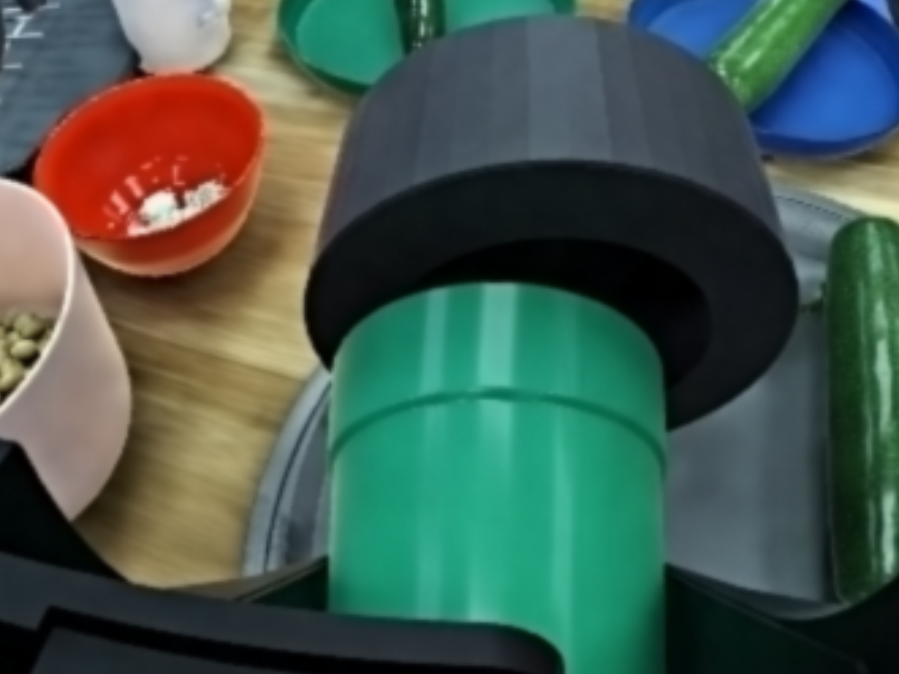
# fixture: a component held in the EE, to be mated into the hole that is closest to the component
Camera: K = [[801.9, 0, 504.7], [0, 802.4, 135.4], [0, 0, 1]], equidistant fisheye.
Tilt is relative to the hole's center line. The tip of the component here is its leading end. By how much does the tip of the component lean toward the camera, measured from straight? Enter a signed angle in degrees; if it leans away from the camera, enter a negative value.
-4°
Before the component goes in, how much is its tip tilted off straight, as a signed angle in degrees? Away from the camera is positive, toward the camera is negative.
+4°
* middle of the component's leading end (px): (497, 390)
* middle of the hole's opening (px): (552, 344)
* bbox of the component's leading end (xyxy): [334, 279, 662, 470]
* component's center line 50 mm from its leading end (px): (495, 596)
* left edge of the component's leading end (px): (335, 388)
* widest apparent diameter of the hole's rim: 323 px
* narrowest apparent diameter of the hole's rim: 182 px
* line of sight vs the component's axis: 55°
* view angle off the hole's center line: 56°
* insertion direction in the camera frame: [0.02, -0.66, 0.75]
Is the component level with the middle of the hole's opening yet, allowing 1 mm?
no
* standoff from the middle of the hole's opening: 12.0 mm
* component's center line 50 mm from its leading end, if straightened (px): (492, 601)
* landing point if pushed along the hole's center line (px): (498, 347)
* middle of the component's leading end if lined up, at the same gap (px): (553, 387)
